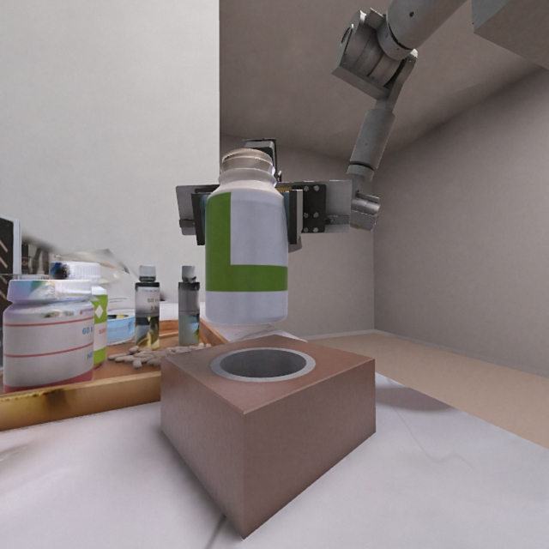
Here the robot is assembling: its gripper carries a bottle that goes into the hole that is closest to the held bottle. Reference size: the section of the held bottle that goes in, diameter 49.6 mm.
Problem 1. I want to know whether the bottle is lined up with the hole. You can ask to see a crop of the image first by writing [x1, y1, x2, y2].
[60, 110, 360, 410]
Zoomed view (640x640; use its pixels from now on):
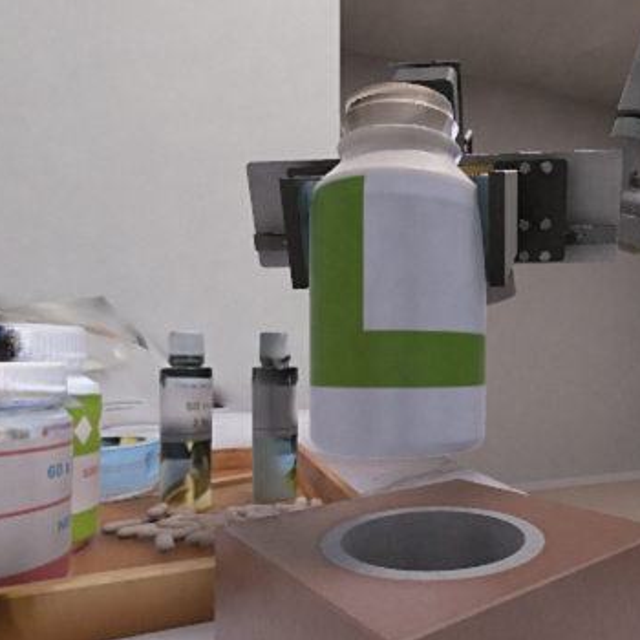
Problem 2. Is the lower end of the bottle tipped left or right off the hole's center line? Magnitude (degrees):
left, 0.4 deg
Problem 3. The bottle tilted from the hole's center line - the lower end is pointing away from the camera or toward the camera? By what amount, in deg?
toward, 0.4 deg
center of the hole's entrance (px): [433, 536]
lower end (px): [398, 445]
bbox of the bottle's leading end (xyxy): [312, 434, 482, 459]
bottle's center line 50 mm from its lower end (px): [399, 269]
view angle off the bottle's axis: 81.7 deg
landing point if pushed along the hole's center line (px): [399, 535]
